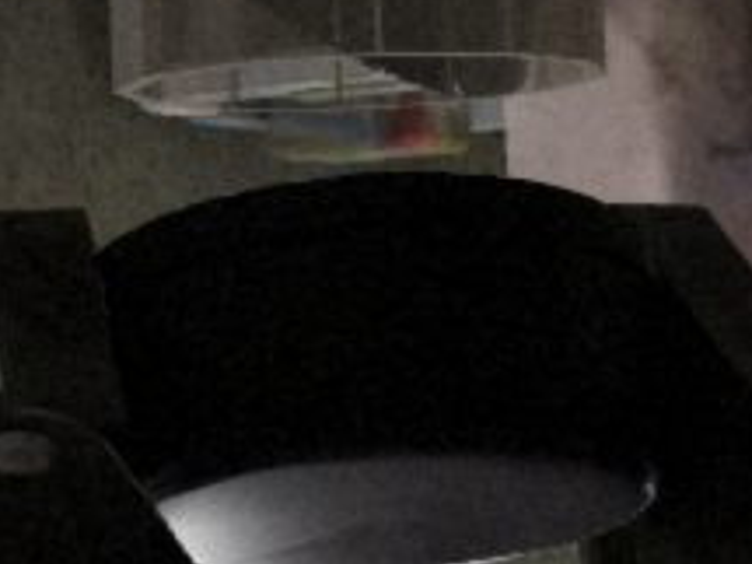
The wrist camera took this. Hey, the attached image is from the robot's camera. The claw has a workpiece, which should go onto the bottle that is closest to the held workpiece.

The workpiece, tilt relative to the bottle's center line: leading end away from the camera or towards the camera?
Away

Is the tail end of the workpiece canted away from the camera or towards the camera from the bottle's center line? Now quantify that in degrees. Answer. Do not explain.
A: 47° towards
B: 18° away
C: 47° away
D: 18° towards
D

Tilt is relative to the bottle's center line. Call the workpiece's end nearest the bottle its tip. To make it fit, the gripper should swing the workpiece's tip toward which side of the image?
Right

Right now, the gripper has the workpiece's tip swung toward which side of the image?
Left

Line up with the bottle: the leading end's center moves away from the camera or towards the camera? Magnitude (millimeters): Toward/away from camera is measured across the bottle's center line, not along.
Hard to tell from this view: somewhere between 4.0 mm towards and 6.0 mm away. A closer look or another angle would help.

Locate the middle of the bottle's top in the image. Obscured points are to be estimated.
[357, 84]

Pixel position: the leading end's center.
[357, 278]

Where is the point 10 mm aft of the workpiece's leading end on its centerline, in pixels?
[370, 411]

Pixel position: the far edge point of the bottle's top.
[358, 108]

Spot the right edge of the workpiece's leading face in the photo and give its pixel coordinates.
[649, 255]

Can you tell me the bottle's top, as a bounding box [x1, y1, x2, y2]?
[117, 52, 606, 110]

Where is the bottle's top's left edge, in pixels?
[117, 94]

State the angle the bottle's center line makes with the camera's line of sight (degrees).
84

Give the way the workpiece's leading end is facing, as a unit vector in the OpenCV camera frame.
[-0.02, -0.91, 0.41]

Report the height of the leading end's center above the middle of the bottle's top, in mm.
14.1

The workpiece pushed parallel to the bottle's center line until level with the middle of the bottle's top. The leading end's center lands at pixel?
[349, 85]

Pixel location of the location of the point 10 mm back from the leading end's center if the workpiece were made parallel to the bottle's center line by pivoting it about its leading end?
[363, 417]
